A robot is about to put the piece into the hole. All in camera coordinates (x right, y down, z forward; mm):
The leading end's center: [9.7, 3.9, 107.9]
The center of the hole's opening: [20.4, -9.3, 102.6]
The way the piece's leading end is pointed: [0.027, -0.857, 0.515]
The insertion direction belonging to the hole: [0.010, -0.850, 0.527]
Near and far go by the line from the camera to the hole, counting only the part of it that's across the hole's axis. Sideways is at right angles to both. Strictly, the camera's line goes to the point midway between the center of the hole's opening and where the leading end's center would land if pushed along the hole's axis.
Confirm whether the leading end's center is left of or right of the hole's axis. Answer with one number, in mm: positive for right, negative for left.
-12
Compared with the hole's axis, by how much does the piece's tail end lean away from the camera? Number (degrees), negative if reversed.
0.7
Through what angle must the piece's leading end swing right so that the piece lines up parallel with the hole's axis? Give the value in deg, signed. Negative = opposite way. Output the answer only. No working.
-1.1
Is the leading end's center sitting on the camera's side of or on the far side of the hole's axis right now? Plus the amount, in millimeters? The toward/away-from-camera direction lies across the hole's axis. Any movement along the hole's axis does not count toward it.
far side, 10 mm
